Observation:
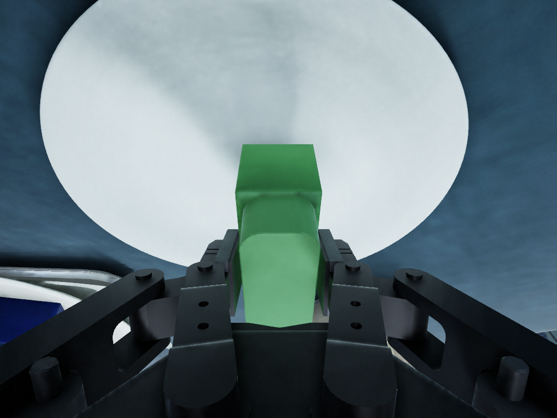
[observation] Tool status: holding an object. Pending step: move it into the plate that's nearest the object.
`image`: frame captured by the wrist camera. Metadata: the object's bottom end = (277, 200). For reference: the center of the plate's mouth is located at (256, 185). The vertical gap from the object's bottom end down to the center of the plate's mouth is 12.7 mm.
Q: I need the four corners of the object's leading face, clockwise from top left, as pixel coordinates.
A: (241, 143), (314, 142), (306, 246), (248, 246)
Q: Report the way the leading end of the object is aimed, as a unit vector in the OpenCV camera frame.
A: [-0.01, -0.62, 0.78]
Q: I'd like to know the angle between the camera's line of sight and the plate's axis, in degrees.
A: 48 deg
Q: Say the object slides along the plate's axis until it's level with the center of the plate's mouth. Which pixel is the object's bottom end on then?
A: (277, 181)
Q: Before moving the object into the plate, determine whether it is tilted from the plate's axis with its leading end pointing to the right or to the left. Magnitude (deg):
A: 0 deg
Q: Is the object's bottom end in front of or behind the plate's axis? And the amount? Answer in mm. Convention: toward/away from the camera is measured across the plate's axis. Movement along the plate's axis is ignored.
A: In front, 3.5 mm
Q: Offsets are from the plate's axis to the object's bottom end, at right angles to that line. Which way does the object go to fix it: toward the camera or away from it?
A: Away from the camera, 3.5 mm.
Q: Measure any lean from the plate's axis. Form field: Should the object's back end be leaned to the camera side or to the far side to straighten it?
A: The back end should be leaned 14° to the far side.
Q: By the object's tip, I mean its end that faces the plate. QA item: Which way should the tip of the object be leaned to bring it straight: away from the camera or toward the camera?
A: The tip should be leaned 14° toward the camera.
